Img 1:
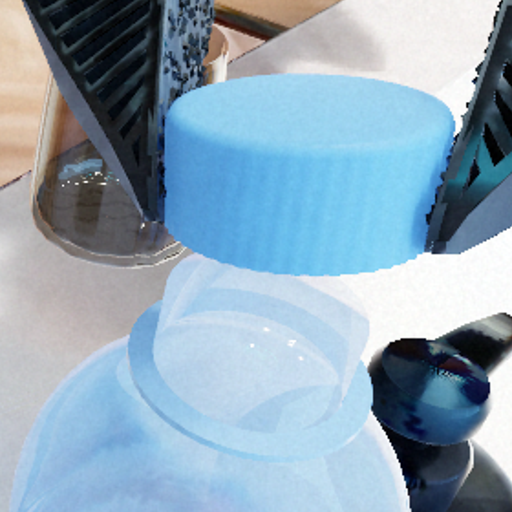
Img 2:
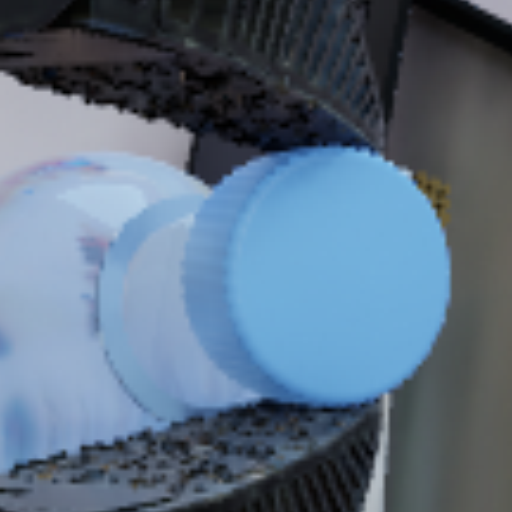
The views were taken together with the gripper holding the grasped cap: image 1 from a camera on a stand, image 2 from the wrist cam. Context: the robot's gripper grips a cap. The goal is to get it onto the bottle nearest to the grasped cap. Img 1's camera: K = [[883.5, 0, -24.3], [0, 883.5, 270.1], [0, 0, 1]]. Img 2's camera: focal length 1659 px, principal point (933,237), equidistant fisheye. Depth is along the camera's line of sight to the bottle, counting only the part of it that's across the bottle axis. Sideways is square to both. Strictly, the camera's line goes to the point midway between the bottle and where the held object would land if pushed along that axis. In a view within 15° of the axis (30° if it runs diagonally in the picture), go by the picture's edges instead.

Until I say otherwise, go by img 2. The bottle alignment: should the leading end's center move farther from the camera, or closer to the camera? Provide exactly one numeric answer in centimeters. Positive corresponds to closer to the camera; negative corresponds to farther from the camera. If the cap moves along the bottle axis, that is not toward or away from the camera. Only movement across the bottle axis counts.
-0.03
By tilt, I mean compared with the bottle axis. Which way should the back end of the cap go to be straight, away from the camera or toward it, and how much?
Away from the camera, 11 degrees.
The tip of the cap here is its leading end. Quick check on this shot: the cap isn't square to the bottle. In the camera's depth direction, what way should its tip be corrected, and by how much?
Toward the camera, 11°
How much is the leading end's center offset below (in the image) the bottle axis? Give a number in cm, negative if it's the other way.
-0.03
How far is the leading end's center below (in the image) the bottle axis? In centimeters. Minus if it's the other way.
-0.03
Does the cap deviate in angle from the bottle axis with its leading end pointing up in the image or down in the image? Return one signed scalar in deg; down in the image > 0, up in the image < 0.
-8
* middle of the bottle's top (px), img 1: (265,304)
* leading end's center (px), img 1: (294,219)
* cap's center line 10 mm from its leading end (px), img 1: (301,138)
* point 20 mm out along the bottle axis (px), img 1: (308,168)
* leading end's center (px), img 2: (293,276)
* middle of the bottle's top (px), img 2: (242,298)
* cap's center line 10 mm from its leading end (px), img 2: (329,276)
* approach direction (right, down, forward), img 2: [-0.81, 0.21, 0.55]
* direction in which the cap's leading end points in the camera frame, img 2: [-0.74, 0.02, 0.67]
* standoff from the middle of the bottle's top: 1.29 cm
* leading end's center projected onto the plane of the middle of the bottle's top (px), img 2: (240,296)
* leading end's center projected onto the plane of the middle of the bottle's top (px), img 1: (268,303)
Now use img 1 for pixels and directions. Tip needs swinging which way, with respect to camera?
Away from the camera.
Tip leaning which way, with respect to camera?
Toward the camera.
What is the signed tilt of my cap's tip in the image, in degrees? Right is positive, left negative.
11°
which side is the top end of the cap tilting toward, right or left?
left
